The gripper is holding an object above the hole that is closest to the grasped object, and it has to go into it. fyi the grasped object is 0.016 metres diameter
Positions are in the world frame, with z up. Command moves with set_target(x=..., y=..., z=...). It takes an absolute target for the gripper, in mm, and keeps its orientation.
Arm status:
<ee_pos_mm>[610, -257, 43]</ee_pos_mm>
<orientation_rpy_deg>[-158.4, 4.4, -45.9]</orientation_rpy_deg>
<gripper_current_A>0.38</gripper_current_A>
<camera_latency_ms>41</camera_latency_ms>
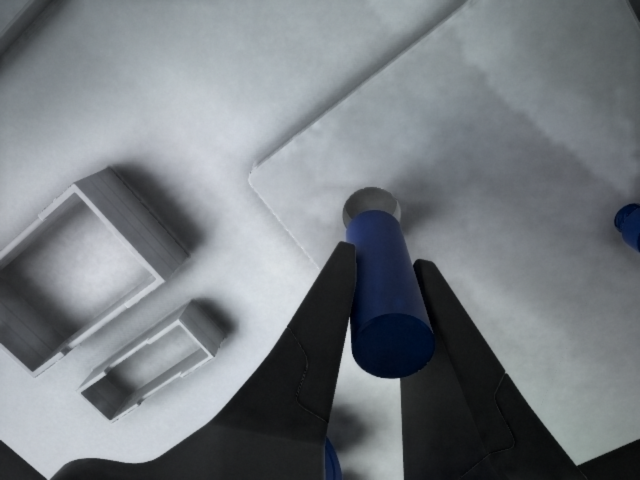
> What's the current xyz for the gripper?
[610, -257, 43]

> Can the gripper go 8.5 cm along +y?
set_target(x=610, y=-172, z=43)
